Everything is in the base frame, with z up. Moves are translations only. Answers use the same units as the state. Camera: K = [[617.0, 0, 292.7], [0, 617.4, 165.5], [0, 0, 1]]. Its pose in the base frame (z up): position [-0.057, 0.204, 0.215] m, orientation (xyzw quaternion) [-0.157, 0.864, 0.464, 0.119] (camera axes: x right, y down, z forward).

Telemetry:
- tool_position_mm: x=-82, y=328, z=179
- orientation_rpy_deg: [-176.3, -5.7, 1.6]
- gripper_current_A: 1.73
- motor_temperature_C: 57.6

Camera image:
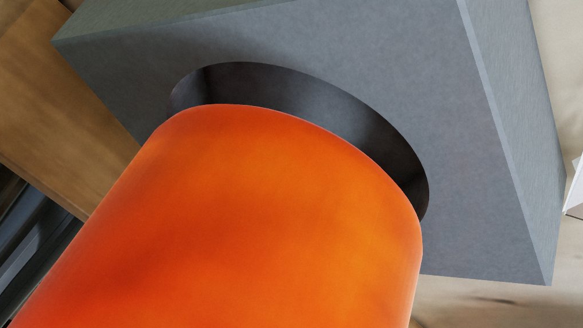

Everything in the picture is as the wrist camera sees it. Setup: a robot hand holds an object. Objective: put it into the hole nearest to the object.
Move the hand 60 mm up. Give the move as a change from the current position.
x=0, y=0, z=60
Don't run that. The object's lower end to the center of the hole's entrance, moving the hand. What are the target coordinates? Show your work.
Now at x=-82, y=328, z=179
Move by x=2, y=7, z=-11
x: -82 + 2 = -80
y: 328 + 7 = 335
z: 179 - 11 = 168
Answer: x=-80, y=335, z=168
